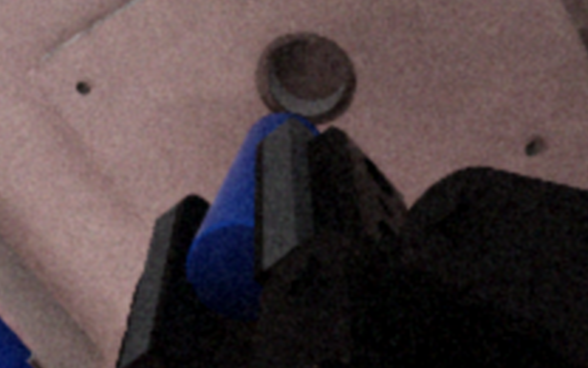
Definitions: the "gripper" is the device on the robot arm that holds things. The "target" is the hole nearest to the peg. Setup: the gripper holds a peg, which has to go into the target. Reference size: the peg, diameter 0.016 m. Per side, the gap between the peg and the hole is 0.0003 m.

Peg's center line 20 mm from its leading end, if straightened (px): (268, 204)
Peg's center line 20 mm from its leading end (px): (270, 190)
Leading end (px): (284, 150)
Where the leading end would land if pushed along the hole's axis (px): (302, 94)
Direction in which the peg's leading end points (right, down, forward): [0.10, -0.35, 0.93]

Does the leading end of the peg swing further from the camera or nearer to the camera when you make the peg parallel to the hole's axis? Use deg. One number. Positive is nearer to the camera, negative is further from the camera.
8

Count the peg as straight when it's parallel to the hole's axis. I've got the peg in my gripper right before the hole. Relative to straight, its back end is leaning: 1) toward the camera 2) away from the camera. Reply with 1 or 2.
1
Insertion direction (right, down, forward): [0.12, -0.47, 0.87]
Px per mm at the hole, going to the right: 4.5

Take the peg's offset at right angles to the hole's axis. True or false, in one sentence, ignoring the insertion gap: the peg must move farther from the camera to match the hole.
False, it must not move farther from the camera.

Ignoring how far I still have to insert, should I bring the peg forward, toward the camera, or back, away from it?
I should bring it forward.
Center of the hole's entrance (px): (305, 81)
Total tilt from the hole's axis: 8°
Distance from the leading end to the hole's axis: 3.3 mm
